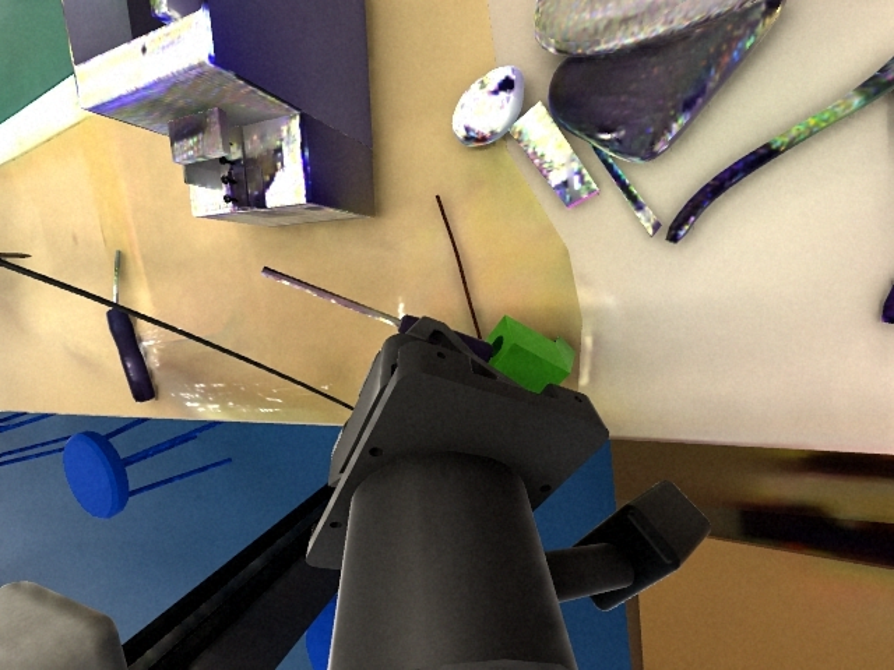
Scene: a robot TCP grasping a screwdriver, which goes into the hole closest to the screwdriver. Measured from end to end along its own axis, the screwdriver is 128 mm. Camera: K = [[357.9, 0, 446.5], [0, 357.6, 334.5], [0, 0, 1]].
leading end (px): (489, 354)
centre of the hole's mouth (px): (496, 346)
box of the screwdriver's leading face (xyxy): [485, 345, 495, 364]
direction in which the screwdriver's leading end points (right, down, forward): [0.91, 0.33, 0.27]
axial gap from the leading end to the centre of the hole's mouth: 2 mm
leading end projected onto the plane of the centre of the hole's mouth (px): (492, 355)
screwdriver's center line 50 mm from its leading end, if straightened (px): (415, 315)
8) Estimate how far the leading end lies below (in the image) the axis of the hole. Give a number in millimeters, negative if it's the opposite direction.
6
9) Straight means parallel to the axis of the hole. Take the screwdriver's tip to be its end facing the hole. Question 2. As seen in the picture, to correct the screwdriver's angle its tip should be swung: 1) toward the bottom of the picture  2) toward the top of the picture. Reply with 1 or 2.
1
